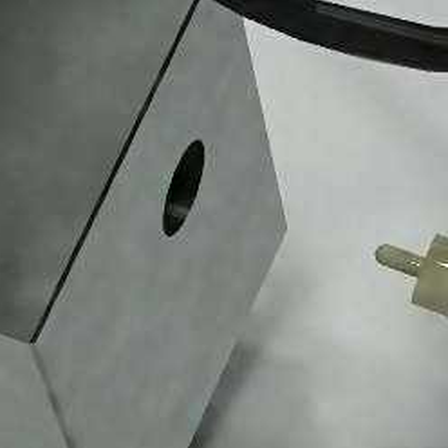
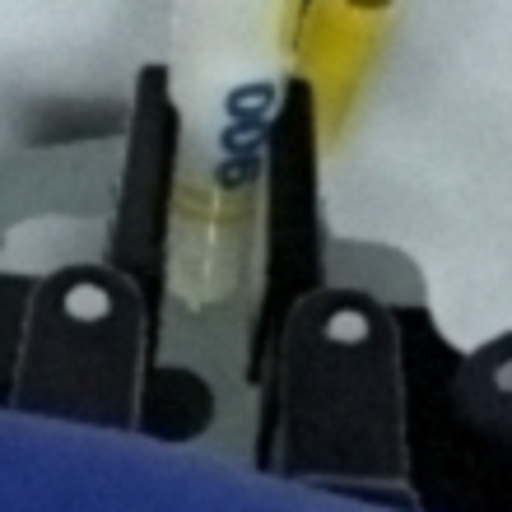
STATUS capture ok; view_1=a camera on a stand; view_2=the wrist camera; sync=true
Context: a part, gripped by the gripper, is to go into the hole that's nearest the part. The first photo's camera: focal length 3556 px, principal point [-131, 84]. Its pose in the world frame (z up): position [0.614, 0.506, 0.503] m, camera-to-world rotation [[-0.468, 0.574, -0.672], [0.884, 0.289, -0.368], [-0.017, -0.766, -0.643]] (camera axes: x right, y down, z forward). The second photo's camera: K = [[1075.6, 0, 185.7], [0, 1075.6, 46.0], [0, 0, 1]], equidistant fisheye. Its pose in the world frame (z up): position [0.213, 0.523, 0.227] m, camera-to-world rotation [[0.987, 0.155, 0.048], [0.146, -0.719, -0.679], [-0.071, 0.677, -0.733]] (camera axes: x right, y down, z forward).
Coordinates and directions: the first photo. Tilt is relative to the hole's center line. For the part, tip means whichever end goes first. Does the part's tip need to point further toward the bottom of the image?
Yes
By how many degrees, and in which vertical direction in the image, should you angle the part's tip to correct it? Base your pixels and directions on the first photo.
2° down
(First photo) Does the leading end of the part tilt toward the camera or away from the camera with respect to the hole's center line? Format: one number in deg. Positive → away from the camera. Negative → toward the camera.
-8
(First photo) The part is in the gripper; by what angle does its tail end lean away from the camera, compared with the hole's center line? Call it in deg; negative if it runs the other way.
8
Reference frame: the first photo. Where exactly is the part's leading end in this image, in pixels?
[375, 251]
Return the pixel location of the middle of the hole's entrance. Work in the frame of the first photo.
[183, 188]
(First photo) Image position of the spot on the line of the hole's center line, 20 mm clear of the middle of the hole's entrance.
[303, 227]
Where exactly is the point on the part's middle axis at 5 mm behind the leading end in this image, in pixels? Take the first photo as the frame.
[406, 262]
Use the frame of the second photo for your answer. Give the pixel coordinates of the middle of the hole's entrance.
[171, 403]
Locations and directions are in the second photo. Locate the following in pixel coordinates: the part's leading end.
[195, 306]
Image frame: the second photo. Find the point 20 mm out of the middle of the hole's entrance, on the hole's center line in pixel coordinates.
[188, 348]
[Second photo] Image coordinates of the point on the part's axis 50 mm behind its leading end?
[231, 48]
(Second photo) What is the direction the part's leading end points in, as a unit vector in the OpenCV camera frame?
[-0.08, 0.81, 0.59]
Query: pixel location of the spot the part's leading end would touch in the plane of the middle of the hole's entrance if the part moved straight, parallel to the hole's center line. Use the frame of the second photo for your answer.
[168, 400]
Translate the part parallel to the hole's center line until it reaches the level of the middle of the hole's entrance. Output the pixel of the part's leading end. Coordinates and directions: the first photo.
[185, 188]
